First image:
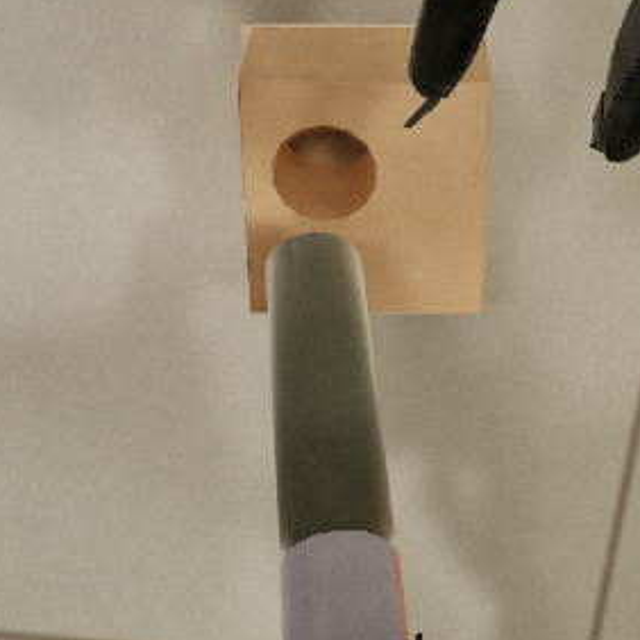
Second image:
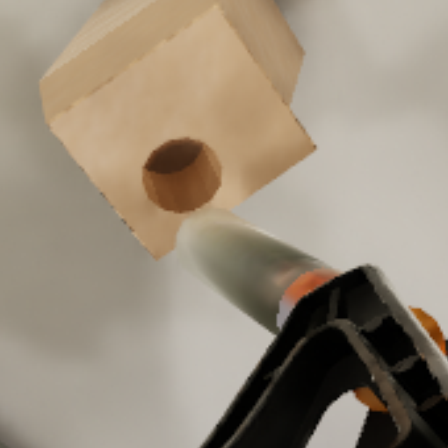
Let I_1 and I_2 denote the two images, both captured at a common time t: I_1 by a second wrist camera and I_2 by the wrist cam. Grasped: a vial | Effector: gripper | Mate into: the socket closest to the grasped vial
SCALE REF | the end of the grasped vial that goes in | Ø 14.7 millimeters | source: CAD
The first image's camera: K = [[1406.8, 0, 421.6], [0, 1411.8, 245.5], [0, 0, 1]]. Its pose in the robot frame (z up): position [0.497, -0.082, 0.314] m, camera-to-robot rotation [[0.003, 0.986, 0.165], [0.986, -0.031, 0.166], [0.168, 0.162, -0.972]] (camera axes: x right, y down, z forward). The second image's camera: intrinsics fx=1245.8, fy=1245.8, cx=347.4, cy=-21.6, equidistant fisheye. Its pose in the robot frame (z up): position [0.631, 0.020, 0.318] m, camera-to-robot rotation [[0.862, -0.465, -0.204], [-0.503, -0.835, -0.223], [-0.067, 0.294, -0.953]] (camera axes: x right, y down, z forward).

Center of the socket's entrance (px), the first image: [324, 174]
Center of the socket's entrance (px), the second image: [182, 175]
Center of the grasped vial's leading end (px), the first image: [313, 263]

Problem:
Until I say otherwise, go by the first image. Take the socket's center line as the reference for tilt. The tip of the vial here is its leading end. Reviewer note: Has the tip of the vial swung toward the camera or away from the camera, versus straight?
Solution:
The tip has swung 14° toward the camera.
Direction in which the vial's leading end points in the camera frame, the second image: [-0.43, -0.02, 0.90]
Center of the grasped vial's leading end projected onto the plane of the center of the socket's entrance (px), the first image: [323, 171]
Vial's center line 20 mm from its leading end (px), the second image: [244, 265]
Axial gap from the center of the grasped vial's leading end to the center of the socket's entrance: 32 mm

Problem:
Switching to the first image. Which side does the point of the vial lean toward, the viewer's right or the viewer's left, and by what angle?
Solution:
The viewer's left, 8°

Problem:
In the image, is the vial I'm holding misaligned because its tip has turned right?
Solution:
No
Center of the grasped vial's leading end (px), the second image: [208, 242]
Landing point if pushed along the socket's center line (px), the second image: [181, 177]
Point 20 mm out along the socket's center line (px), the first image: [318, 228]
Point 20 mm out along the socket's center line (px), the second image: [198, 213]
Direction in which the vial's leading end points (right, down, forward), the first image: [-0.12, -0.67, 0.73]
